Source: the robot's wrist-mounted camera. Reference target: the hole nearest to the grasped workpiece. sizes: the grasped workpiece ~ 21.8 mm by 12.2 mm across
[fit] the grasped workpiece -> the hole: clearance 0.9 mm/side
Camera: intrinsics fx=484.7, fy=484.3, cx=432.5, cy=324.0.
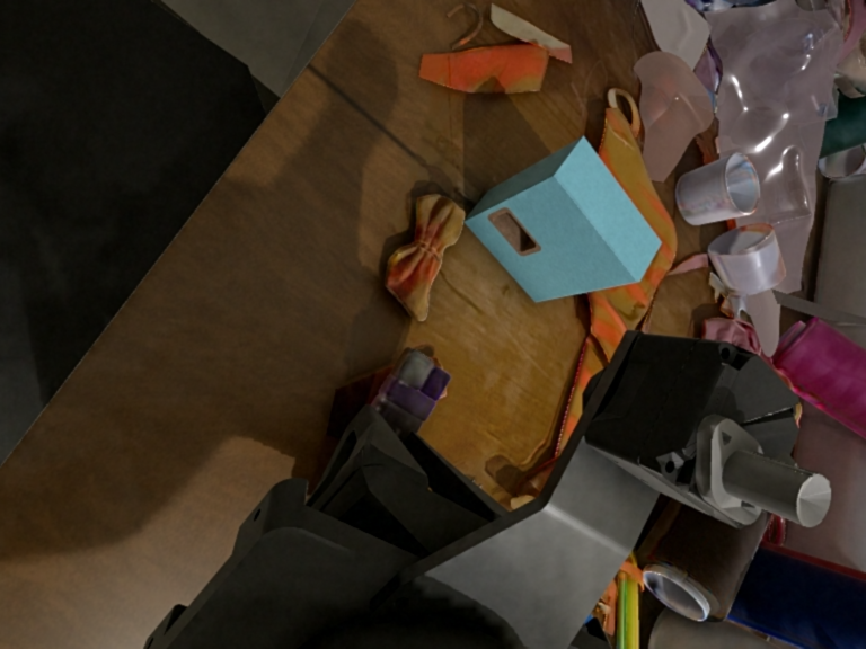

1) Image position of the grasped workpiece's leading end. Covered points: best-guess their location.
[429, 359]
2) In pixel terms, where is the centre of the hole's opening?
[514, 232]
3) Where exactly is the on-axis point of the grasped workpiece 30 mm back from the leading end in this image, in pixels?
[392, 420]
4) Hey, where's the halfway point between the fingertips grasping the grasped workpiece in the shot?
[379, 426]
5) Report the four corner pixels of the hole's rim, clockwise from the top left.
[490, 219], [508, 211], [537, 246], [519, 252]
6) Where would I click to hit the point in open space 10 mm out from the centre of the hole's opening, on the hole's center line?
[504, 246]
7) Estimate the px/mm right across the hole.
2.0
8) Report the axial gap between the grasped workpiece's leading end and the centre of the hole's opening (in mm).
83 mm
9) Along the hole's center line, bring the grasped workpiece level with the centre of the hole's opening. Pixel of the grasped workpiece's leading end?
[525, 230]
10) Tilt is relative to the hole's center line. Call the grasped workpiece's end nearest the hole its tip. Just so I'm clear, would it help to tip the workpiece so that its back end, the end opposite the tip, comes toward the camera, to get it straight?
Yes
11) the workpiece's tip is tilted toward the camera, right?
yes
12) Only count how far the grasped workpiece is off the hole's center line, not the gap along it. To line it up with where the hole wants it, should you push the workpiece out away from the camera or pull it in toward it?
Push out
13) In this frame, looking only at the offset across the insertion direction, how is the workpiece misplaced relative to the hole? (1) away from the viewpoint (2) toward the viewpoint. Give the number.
2
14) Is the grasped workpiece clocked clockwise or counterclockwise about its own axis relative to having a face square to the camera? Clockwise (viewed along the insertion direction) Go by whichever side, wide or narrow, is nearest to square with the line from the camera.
Clockwise
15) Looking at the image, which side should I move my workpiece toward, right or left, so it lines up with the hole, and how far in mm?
Left, 4 mm
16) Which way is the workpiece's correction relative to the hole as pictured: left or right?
Left
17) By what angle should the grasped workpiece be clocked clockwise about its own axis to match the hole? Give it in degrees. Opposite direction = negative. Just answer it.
2
